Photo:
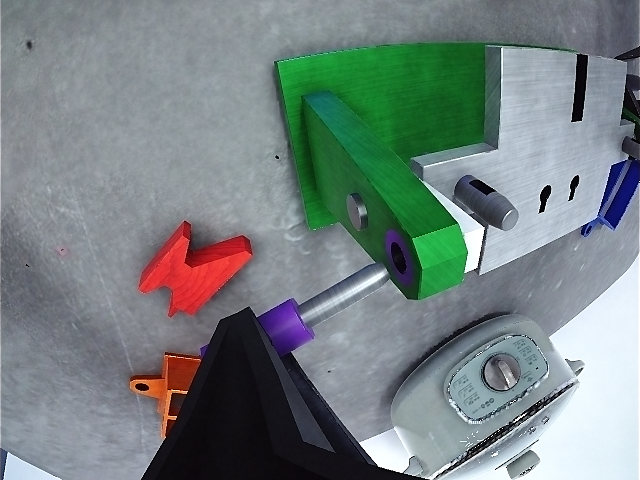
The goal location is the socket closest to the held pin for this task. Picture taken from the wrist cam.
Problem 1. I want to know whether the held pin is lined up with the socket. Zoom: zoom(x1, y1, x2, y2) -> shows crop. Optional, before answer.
zoom(270, 200, 420, 350)
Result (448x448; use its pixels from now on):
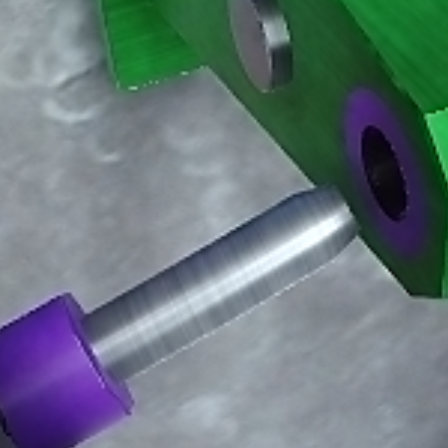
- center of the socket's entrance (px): (384, 173)
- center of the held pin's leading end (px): (346, 207)
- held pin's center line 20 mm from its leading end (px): (176, 307)
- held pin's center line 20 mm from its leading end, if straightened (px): (160, 269)
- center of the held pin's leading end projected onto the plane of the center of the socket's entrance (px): (382, 194)
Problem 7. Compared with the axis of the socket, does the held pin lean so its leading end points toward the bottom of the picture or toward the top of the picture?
up
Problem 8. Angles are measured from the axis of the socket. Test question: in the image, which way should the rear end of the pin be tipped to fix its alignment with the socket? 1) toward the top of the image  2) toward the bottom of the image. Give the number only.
1
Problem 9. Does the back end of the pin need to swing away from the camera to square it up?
No
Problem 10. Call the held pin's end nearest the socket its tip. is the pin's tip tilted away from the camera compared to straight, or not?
no
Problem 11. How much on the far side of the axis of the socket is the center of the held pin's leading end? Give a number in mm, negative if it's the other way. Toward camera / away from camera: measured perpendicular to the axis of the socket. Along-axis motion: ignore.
+3
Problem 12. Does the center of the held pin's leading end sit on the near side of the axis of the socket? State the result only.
no
